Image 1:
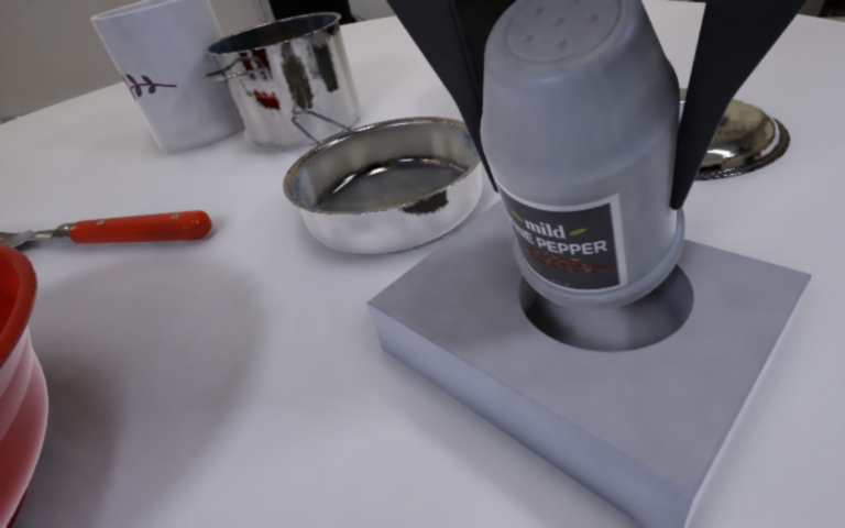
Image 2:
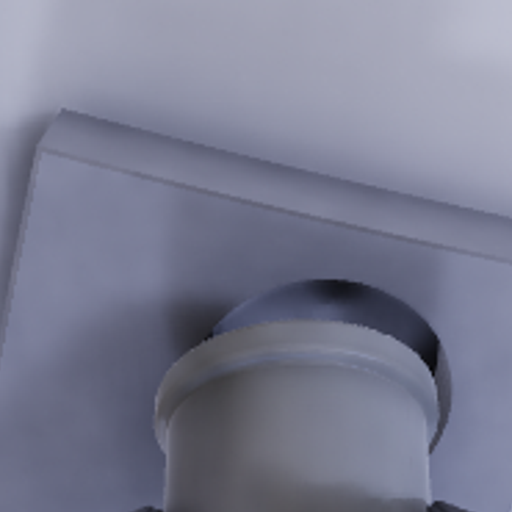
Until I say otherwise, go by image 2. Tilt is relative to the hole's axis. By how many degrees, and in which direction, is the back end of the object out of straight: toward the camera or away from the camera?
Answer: 25°, away from the camera

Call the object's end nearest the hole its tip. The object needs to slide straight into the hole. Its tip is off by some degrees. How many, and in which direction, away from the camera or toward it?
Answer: 25 degrees, toward the camera.

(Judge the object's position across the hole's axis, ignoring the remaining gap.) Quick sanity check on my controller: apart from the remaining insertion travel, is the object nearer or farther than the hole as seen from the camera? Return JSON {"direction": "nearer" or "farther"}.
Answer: {"direction": "nearer"}

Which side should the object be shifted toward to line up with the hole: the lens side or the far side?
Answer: the far side

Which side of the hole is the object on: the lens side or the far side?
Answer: the lens side

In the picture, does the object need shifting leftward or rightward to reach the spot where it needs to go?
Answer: It needs shifting rightward.

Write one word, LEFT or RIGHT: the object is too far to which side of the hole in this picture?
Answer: LEFT
